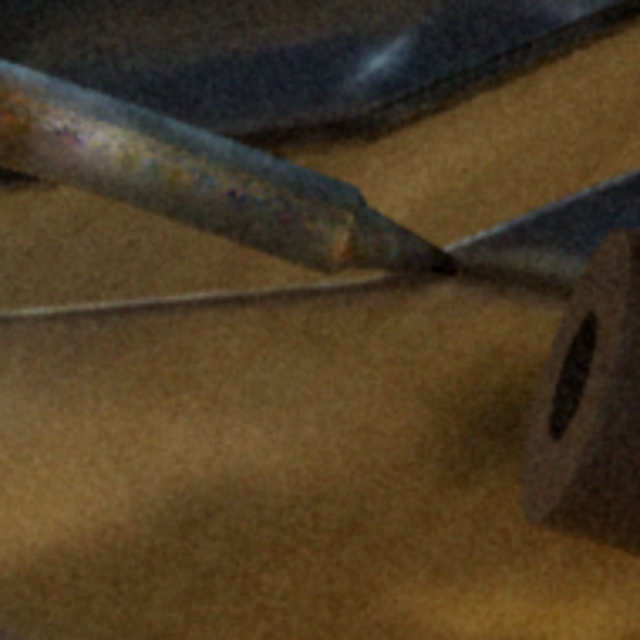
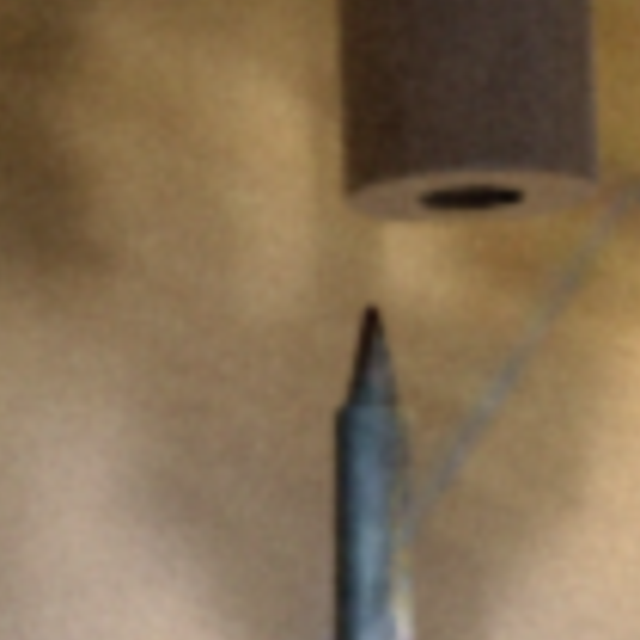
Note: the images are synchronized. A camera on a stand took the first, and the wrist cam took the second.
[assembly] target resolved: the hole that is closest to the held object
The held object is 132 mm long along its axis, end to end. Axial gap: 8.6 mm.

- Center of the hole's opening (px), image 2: [471, 198]

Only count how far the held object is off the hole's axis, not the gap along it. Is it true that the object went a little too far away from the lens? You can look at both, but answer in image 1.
Yes

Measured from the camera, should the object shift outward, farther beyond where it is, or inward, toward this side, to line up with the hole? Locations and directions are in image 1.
Inward
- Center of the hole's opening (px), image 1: [573, 376]
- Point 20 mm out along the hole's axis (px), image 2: [480, 436]
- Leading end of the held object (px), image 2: [370, 305]
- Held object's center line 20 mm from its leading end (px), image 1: [196, 189]
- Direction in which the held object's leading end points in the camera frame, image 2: [-0.04, -1.00, 0.03]
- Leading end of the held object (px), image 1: [462, 269]
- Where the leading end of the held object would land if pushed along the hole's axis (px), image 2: [366, 203]
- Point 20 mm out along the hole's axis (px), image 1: [297, 294]
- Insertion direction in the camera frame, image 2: [-0.04, -1.00, 0.02]

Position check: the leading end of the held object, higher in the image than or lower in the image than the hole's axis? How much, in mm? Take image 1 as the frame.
5.0 mm higher
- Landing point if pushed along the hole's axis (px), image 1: [573, 303]
